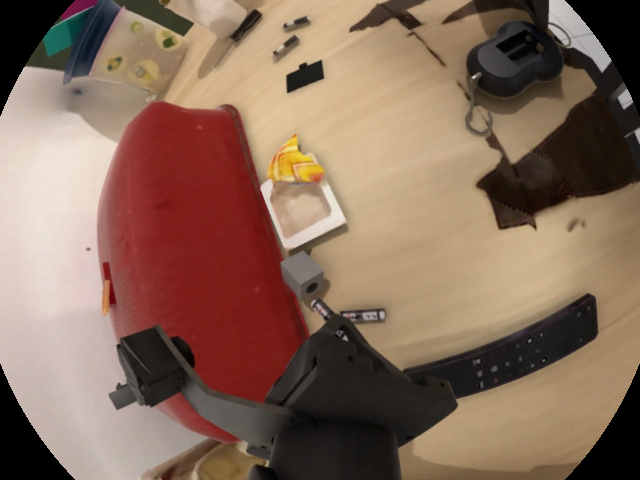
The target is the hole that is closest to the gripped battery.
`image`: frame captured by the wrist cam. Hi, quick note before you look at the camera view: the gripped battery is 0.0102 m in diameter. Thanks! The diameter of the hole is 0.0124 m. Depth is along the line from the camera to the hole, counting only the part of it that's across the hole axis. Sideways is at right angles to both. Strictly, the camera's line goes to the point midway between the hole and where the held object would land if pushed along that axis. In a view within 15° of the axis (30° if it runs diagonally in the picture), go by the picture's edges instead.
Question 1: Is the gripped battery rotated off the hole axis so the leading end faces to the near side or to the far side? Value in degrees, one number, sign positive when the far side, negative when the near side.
0
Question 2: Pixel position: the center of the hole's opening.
(312,287)
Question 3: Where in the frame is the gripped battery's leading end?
(314,300)
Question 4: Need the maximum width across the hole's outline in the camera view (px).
14
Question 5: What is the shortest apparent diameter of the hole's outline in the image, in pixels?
7
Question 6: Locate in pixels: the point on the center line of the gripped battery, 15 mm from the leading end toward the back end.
(326,313)
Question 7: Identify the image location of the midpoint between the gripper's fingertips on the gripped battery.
(337,322)
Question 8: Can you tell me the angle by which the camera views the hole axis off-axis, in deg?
61
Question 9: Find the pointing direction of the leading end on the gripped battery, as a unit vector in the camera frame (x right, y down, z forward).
[-0.62, -0.53, 0.58]
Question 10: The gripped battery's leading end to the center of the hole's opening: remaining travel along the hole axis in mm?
12 mm
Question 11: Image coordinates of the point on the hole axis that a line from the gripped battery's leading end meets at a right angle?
(320,297)
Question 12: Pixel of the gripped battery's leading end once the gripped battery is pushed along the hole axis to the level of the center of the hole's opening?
(305,291)
